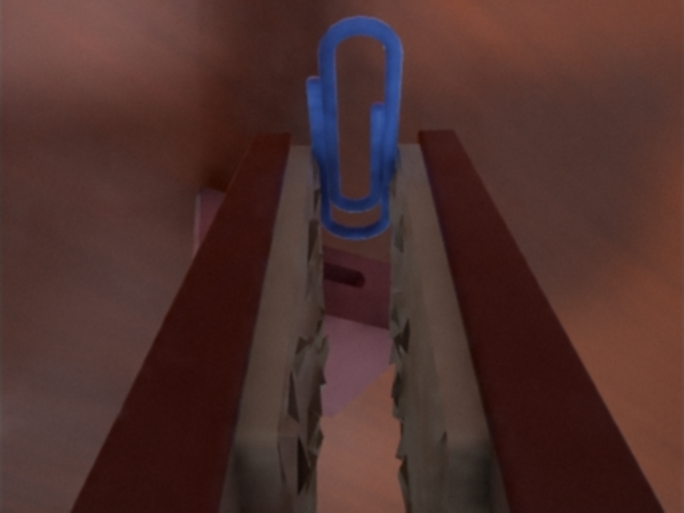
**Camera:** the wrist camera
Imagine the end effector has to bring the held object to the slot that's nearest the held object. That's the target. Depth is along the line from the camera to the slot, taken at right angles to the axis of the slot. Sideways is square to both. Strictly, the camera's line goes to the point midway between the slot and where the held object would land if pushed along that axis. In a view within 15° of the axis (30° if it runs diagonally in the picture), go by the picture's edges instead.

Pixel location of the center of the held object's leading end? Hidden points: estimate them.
(356, 237)
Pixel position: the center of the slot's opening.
(331, 272)
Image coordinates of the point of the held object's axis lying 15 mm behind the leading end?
(354, 140)
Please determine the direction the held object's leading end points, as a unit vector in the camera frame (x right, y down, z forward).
[0.03, 0.56, 0.83]
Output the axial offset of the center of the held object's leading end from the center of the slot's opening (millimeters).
7.0
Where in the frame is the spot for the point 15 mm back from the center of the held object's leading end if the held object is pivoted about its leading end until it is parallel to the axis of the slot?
(427, 146)
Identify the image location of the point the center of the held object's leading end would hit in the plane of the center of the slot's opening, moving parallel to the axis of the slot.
(329, 270)
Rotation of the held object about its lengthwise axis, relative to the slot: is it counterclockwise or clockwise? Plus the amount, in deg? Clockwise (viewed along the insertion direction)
0°
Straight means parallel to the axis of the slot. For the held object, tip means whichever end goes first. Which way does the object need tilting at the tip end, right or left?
Left
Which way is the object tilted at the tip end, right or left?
Right
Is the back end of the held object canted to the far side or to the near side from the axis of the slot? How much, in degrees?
16° to the near side
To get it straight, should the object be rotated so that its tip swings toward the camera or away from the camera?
Toward the camera
